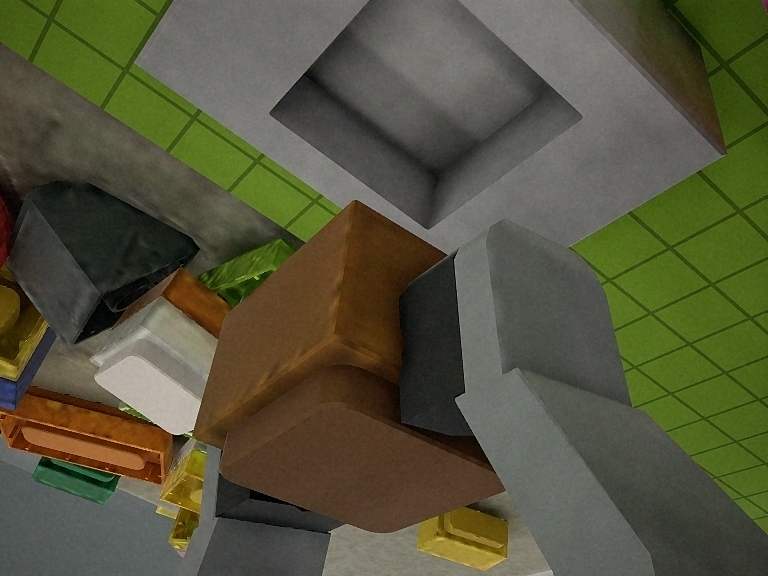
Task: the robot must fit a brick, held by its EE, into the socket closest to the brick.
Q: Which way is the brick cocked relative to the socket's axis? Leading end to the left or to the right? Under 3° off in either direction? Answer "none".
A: left
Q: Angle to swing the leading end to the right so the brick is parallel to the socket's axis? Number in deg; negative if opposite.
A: 4
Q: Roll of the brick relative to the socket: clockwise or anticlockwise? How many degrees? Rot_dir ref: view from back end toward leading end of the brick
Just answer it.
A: anticlockwise, 1°
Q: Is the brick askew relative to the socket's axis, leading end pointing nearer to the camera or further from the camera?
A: nearer
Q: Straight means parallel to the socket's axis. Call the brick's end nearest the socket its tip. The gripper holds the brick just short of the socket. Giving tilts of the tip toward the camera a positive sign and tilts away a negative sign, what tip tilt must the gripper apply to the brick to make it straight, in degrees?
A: -2°
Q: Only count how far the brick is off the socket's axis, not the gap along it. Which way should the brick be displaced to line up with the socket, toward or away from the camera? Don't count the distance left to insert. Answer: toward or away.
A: toward
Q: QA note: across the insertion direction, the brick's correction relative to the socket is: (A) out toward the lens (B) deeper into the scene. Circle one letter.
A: A
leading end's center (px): (380, 315)
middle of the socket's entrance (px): (420, 115)
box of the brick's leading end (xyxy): [223, 196, 548, 398]
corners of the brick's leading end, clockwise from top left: (223, 315), (355, 196), (548, 314), (398, 398)
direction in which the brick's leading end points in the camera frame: [0.09, -0.78, 0.62]
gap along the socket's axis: 29.0 mm
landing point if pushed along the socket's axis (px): (408, 177)
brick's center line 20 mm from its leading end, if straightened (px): (354, 445)
